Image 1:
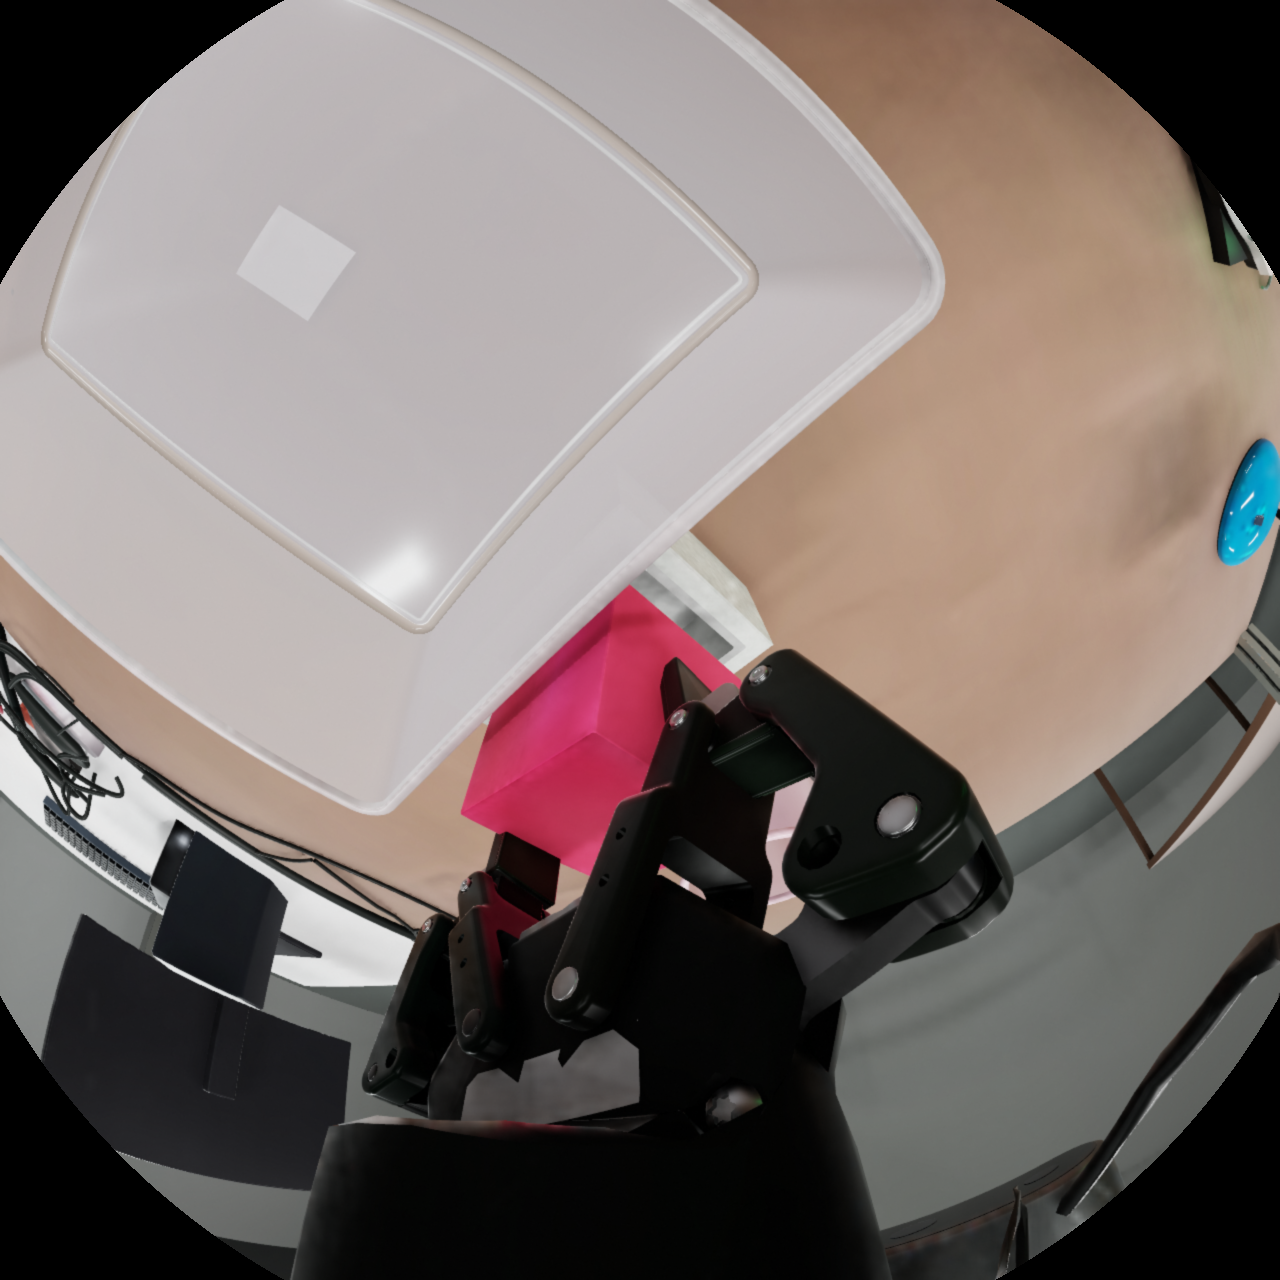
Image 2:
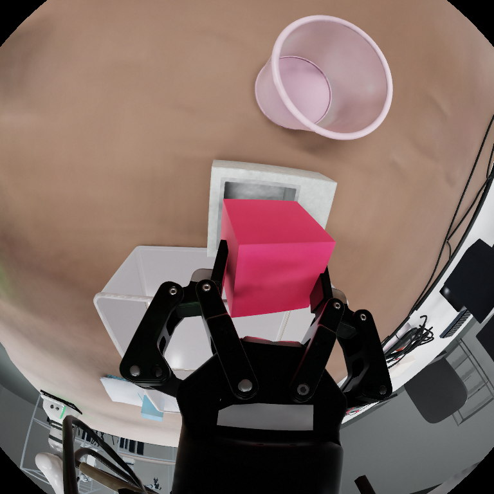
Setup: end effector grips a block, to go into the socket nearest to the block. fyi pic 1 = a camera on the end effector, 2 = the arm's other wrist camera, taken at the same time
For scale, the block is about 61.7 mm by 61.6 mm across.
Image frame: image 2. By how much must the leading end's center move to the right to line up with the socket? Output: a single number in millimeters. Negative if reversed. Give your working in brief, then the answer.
Leading end at (256,232), socket at (257,218)
Gap along the axis ≈ 20.0 mm
Pushed straight in, it lands at (253,223)
Its miss has a component of 5.1 px to the left
Scale that way ≈ 1.08 px/mm
Offset = 5.1 / 1.08 = 4.7 mm
Final answer: 4.7
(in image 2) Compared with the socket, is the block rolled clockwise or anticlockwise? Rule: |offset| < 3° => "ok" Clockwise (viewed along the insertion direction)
ok
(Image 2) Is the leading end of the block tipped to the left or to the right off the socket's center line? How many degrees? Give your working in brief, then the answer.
Leading end at (256,232)
50 mm back along its center line: (275,271)
If it were straight, that would be at (267,267)
The difference has a component of 6.1 px to the right
At about 1.5 px/mm, that's 6.1 / 1.5 = 4.1 mm
Its tail end leans asin(4.1 / 50) = 5° that way, so its leading end points to the left
Final answer: left, 5°
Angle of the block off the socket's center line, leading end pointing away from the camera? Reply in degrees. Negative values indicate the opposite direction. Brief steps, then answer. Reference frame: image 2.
Leading end at (256,232)
50 mm back along its center line: (275,271)
If it were straight, that would be at (267,267)
The difference has a component of 6.9 px further from the camera
At about 1.17 px/mm, that's 6.9 / 1.17 = 5.9 mm
Its tail end leans asin(5.9 / 50) = 7° that way, so its leading end points nearer to the camera
Final answer: -7
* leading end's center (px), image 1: (621,676)
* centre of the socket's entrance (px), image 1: (623,652)
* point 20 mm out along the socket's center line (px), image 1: (626,687)
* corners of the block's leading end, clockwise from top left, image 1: (505,670), (618,573), (742,680), (624,750)
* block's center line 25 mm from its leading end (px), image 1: (615,729)
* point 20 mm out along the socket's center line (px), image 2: (260,227)
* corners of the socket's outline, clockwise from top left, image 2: (225,181), (296,188), (283,249), (219,246)
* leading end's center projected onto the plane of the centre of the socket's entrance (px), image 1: (619,641)
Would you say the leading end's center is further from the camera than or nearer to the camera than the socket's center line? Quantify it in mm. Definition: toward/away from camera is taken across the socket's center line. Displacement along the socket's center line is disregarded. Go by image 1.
nearer, 5.6 mm
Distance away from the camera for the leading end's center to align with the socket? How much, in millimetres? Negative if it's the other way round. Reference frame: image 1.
5.6
